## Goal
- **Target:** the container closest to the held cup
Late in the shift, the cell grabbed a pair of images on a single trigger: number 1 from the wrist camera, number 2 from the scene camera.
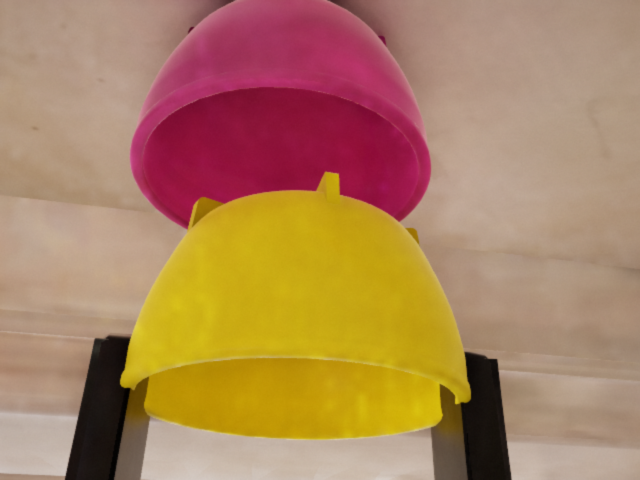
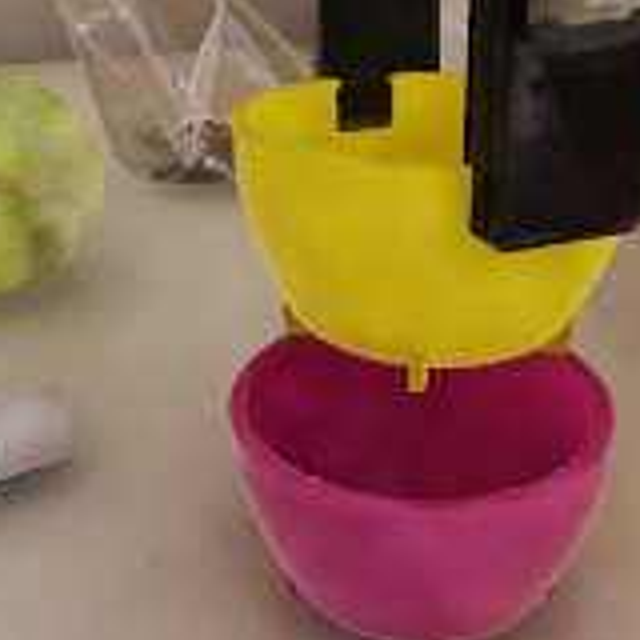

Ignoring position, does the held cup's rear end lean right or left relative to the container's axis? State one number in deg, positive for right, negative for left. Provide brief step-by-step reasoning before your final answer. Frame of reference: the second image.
Leading end at (425, 321)
30 mm back along its center line: (432, 138)
If it were straight, that would be at (426, 138)
The difference has a component of 5.4 px right
At about 6.86 px/mm, that's 5.4 / 6.86 = 0.8 mm
Its rear end leans asin(0.8 / 30) = 2° that way, so its leading end points left
Answer: 2

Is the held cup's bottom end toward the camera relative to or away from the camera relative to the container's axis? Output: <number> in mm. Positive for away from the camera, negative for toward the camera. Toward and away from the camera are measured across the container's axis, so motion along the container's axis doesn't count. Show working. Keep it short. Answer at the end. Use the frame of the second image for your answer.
The second image: leading end at (425, 321), container at (416, 388)
The first image: leading end at (302, 231), container at (281, 183)
Let g be the gap along the axis, d the offset away from the second image's camera, and s the offset to the right in the second image
s ≈ 1.3 mm
In the second image it looks 10.5 mm out along the axis: 0.86 g + 0.51 d = 10.5
In the first image it looks 4.5 mm across the axis (right is positive): 0.91 d - 0.42 s = 4.5
Solving: g = 8.9 mm, d = 5.5 mm
Answer: 5.5
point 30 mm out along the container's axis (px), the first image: (275, 324)
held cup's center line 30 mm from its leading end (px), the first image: (296, 381)
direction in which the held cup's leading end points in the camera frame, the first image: [0.02, -0.88, 0.47]
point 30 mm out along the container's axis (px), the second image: (417, 207)
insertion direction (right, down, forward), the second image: [0.04, 0.94, 0.34]
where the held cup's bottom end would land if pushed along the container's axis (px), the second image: (424, 371)
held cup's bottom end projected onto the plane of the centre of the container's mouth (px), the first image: (303, 194)

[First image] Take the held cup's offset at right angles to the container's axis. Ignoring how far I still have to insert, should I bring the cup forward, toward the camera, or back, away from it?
I should bring it forward.

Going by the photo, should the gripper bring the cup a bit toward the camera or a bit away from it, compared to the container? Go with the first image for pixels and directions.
A bit toward the camera, 3.6 mm.
